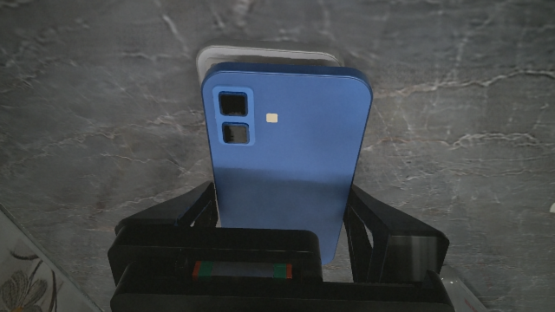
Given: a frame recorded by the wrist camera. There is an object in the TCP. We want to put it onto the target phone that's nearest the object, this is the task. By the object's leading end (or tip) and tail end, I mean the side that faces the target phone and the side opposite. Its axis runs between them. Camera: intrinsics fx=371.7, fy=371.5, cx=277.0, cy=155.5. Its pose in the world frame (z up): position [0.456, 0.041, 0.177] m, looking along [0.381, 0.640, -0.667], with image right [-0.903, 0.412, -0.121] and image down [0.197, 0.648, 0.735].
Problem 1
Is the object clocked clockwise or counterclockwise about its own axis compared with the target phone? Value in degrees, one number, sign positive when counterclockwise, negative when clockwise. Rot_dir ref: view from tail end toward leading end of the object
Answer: -1

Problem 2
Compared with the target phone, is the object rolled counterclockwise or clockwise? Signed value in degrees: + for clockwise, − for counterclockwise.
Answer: 1

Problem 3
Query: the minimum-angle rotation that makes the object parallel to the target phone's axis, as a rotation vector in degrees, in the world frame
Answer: [-1, 5, 0]

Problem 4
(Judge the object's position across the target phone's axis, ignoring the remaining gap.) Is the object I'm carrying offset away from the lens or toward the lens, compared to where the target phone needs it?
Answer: It's offset toward the lens.

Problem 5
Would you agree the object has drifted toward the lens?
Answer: Yes

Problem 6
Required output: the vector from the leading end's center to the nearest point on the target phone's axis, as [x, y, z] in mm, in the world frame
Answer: [11.5, 1.5, 0.0]

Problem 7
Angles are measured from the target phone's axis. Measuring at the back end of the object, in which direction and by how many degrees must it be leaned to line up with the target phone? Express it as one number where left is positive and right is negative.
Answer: +3°

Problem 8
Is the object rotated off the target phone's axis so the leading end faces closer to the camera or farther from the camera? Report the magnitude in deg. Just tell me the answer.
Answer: 4° farther

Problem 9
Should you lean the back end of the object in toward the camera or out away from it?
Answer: away

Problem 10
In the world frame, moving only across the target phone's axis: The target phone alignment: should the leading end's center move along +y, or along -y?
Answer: +y

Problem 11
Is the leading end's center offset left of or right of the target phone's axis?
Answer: Right

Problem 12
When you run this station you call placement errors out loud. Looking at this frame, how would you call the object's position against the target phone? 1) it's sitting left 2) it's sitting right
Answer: 2

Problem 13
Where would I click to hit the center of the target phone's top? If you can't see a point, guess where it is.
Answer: (270, 157)

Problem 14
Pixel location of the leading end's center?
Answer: (282, 183)

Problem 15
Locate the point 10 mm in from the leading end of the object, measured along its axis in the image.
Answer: (281, 197)

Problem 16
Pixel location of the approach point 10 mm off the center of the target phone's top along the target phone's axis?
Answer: (268, 170)

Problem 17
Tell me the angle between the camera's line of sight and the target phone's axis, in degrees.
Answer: 49

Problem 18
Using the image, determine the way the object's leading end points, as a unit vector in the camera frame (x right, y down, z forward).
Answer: [0.05, -0.70, 0.71]

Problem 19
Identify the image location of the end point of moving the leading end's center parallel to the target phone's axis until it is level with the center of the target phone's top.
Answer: (287, 152)

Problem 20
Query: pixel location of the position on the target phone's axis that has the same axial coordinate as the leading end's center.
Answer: (265, 188)
